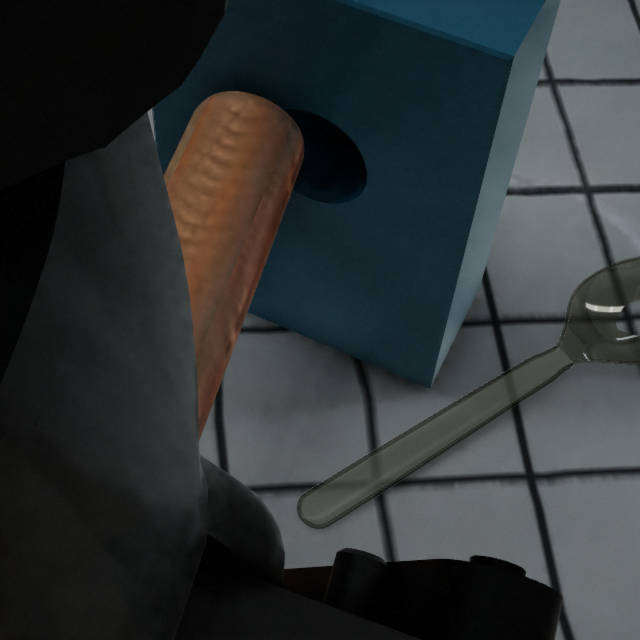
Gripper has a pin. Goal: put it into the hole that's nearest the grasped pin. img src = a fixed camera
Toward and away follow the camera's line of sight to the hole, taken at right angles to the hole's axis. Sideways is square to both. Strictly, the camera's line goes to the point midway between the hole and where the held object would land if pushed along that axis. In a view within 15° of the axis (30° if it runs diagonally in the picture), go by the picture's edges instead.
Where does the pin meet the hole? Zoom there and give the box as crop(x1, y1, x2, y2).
crop(80, 10, 430, 360)
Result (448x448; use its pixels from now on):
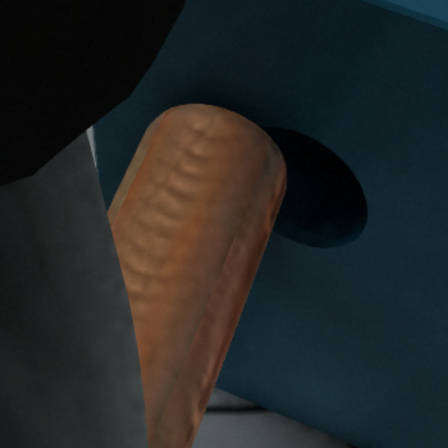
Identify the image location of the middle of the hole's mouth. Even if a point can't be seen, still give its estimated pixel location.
x=296, y=189
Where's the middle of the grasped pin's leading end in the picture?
x=218, y=154
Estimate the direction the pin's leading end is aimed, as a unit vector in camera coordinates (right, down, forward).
[0.28, -0.80, 0.54]
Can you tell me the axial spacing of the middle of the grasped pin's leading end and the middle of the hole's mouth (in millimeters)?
1.7
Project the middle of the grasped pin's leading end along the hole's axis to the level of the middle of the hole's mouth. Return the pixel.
x=223, y=148
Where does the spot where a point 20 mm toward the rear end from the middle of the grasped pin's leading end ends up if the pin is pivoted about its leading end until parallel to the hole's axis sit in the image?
x=161, y=231
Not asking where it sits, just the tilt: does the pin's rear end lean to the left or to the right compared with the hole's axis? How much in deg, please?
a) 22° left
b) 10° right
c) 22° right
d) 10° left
b
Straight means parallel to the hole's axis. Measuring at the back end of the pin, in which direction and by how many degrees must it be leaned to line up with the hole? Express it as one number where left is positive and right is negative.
+10°
